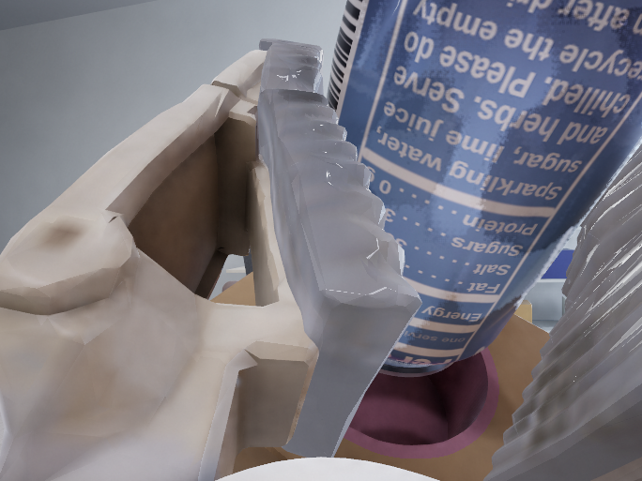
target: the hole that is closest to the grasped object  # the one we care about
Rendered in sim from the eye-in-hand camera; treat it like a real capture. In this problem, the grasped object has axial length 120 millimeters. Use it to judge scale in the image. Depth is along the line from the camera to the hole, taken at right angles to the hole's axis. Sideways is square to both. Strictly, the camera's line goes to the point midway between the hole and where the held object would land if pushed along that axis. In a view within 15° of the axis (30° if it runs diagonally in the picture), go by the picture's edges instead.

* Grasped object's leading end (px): [386, 306]
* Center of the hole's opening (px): [390, 346]
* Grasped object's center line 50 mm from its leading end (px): [444, 170]
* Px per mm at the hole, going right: 3.0
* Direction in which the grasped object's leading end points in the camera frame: [-0.23, 0.75, 0.62]
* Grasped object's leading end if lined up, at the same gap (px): [402, 319]
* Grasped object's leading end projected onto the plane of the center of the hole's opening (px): [375, 332]
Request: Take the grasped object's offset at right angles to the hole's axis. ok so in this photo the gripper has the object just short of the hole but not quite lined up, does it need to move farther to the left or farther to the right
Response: farther to the right
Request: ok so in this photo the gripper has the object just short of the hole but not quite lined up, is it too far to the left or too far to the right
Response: too far to the left
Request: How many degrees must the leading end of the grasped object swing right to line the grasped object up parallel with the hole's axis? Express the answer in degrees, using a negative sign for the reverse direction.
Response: 1
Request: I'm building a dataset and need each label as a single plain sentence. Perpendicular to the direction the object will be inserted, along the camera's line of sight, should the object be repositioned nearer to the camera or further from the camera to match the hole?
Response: It should be repositioned nearer to the camera.
